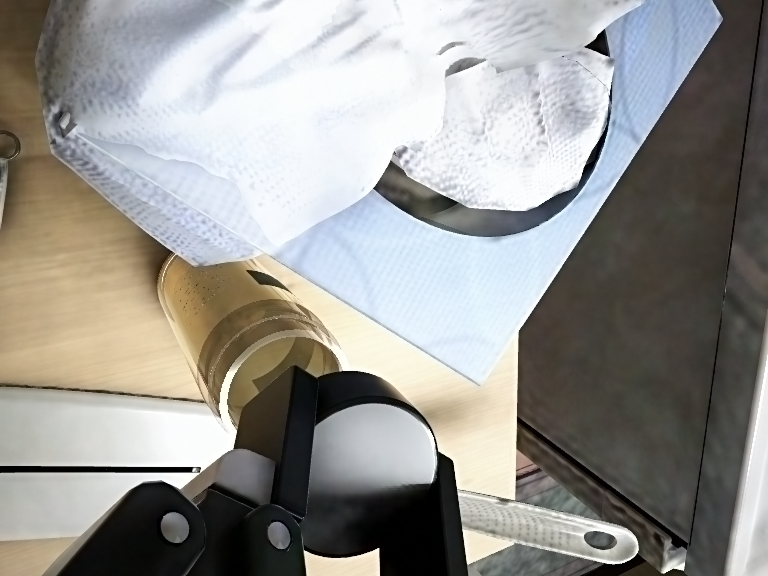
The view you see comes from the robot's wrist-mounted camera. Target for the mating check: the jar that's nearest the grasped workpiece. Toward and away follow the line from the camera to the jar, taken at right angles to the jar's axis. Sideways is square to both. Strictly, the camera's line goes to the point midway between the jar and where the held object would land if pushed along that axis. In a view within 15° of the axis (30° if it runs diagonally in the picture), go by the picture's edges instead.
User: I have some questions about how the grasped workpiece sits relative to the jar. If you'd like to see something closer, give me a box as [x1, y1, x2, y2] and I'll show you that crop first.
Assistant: [120, 246, 450, 576]
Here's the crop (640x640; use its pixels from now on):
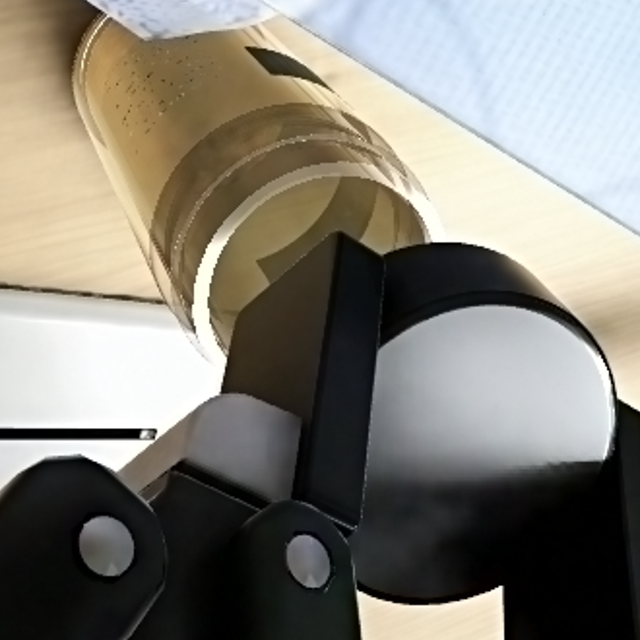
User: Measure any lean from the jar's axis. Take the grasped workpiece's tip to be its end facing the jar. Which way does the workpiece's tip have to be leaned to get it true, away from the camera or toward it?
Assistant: Toward
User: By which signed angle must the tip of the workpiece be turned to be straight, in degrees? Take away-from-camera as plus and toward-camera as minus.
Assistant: -4.5°
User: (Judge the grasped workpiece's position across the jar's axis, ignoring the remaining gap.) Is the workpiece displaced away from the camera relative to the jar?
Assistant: Yes
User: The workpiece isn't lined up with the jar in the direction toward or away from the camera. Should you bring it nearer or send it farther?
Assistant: Nearer
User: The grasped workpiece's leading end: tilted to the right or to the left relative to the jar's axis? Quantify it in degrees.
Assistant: 1.1° right
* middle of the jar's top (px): [326, 286]
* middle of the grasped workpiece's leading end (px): [423, 391]
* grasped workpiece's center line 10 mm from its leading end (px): [449, 429]
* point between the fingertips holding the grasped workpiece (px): [449, 355]
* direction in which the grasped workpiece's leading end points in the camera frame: [-0.39, -0.24, 0.89]
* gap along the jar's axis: 17.3 mm
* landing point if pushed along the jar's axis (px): [377, 330]
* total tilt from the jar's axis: 4.6°
